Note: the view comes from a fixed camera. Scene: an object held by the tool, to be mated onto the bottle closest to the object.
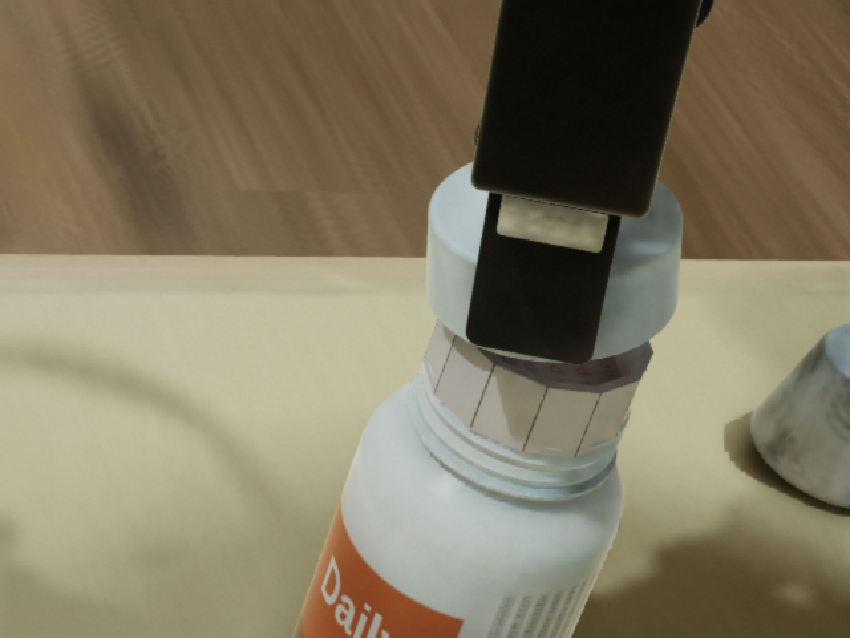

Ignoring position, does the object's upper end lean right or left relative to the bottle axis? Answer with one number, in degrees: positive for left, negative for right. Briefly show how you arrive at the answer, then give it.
Bottom at x=551, y=292
10 mm back along its center line: x=553, y=243
If it were straight, that would be at x=569, y=246
The difference has a component of 15.4 px left
At about 5.76 px/mm, that's 15.4 / 5.76 = 2.7 mm
Its upper end leans asin(2.7 / 10) = 16° that way, so its bottom points right
So: 16
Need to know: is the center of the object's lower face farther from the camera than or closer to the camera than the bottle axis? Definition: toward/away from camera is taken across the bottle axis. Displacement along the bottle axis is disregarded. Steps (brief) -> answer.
Bottom at x=551, y=292, bottle at x=550, y=323
Gap along the axis ≈ 6.8 mm
Pushed straight on, it lands at x=539, y=322
Its miss has a component of 2.6 px closer to the camera
Scale that way ≈ 3.12 px/mm
Offset = 2.6 / 3.12 = 0.8 mm
So: closer
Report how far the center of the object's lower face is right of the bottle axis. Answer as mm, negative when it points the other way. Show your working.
Bottom at x=551, y=292, bottle at x=550, y=323
Gap along the axis ≈ 6.8 mm
Pushed straight on, it lands at x=539, y=322
Its miss has a component of 10.6 px left
Scale that way ≈ 5.65 px/mm
Offset = 10.6 / 5.65 = 1.9 mm
So: -1.9
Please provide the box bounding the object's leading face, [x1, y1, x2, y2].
[425, 225, 677, 363]
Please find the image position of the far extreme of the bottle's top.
x=571, y=269
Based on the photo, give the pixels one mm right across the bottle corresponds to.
5.6
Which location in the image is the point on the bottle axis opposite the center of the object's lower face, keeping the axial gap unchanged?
x=562, y=293
